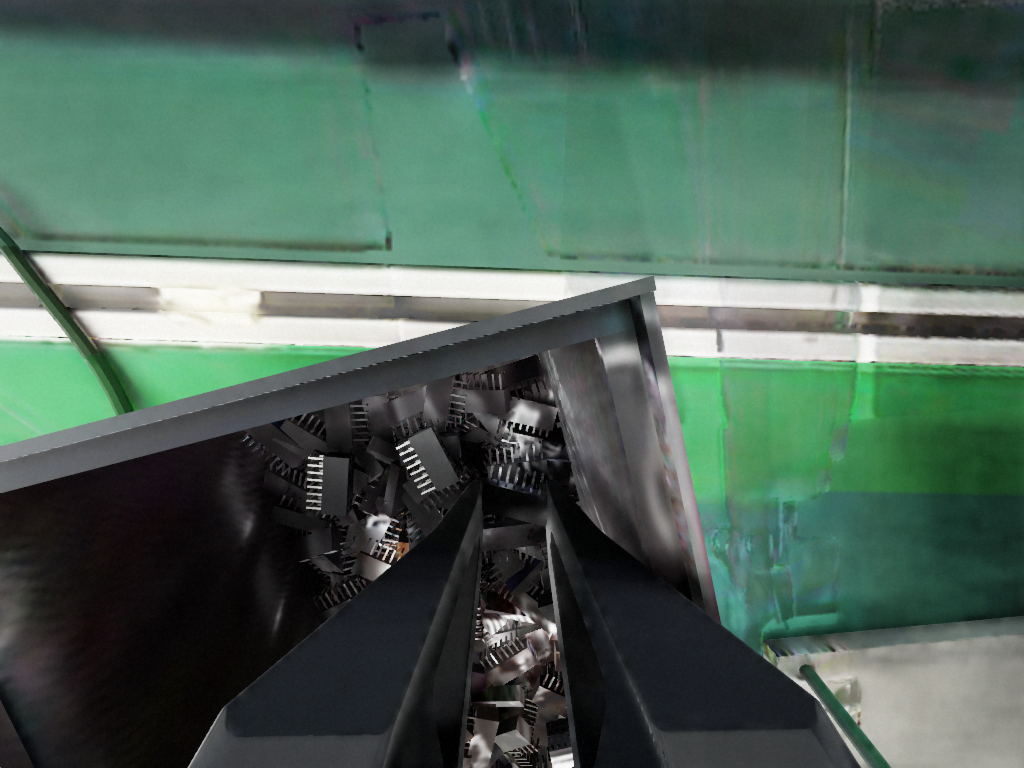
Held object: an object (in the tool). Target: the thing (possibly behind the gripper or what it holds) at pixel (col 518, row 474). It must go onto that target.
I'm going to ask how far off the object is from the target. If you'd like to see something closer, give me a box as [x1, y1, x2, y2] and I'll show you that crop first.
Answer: [470, 390, 610, 530]
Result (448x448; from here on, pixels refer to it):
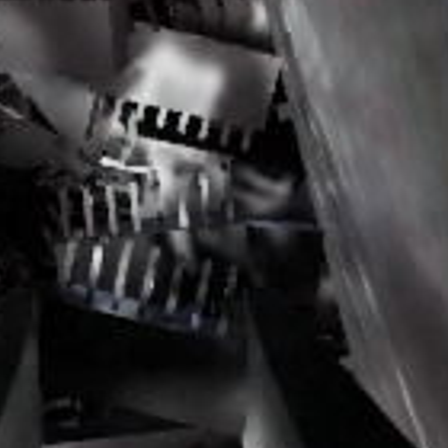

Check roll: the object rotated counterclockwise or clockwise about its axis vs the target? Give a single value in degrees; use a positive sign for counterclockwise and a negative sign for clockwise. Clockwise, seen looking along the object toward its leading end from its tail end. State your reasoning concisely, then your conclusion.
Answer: Across its leading end, its midline runs from (52, 294) to (260, 345)
Matched to the target, that would run from (51, 325) to (261, 313)
So it's rolled about 18° clockwise
Final answer: -18

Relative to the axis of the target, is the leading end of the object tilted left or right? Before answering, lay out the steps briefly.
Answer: Leading end at (155, 319)
10 mm back along its center line: (143, 361)
If it were straight, that would be at (160, 366)
The difference has a component of 16.6 px left
At about 11.35 px/mm, that's 16.6 / 11.35 = 1.5 mm
Its tail end leans asin(1.5 / 10) = 9° that way, so its leading end points right
Final answer: Right

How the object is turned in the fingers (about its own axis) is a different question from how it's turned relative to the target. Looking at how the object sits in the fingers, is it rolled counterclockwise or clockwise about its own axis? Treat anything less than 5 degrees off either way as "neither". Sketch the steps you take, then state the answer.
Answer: Across its leading end, its midline runs from (52, 294) to (260, 345)
Square in the fingers, that would run from (50, 315) to (262, 323)
So it's rolled about 12° clockwise
Final answer: Clockwise
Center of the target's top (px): (154, 271)
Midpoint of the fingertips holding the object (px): (140, 338)
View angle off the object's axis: 22 degrees
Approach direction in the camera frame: [-0.03, -0.12, 0.99]
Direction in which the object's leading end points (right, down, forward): [0.13, -0.08, 0.99]

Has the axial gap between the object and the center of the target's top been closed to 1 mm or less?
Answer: No
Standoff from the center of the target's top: 12.9 mm
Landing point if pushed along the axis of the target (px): (149, 270)
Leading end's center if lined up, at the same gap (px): (160, 320)
